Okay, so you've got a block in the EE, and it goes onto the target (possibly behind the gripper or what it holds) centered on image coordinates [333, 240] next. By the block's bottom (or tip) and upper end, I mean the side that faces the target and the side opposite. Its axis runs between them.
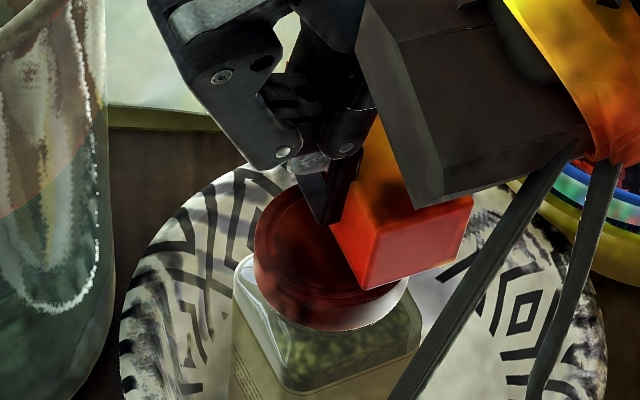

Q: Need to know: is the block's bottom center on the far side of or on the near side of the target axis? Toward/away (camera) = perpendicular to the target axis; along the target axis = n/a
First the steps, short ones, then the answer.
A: Bottom at (363, 191), target at (333, 240)
Gap along the axis ≈ 8.2 mm
Pushed straight on, it lands at (361, 208)
Its miss has a component of 34.7 px to the far side
Scale that way ≈ 2.95 px/mm
Offset = 34.7 / 2.95 = 11.8 mm
Final answer: Far side
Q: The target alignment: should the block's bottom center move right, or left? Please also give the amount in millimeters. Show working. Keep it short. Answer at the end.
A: Bottom at (363, 191), target at (333, 240)
Gap along the axis ≈ 8.2 mm
Pushed straight on, it lands at (361, 208)
Its miss has a component of 23.7 px right
Scale that way ≈ 3.62 px/mm
Offset = 23.7 / 3.62 = 6.5 mm
Final answer: 6.5 mm left
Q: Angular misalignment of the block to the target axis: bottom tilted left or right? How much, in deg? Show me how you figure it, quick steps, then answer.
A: Bottom at (363, 191)
20 mm back along its center line: (374, 149)
If it were straight, that would be at (369, 147)
The difference has a component of 4.9 px right
At about 3.74 px/mm, that's 4.9 / 3.74 = 1.3 mm
Its upper end leans asin(1.3 / 20) = 4° that way, so its bottom points left
Final answer: 4° left
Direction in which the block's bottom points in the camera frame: [-0.12, 0.56, 0.82]
